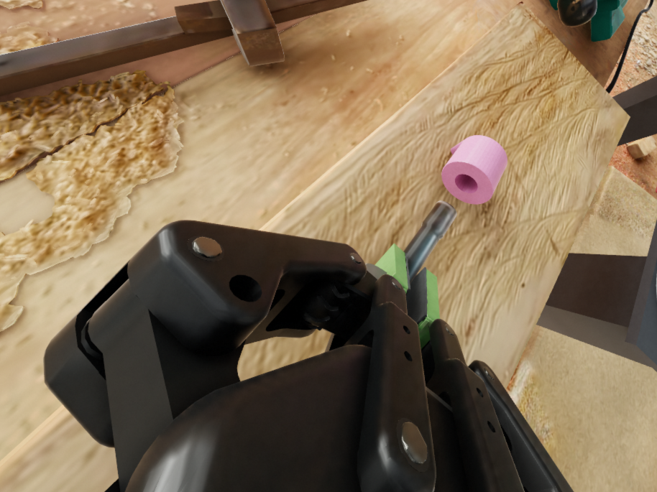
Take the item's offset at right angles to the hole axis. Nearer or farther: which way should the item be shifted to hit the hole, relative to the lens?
Nearer
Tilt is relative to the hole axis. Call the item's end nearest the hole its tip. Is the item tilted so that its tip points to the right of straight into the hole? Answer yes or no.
yes
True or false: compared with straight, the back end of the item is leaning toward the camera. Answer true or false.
false
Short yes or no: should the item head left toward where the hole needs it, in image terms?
No
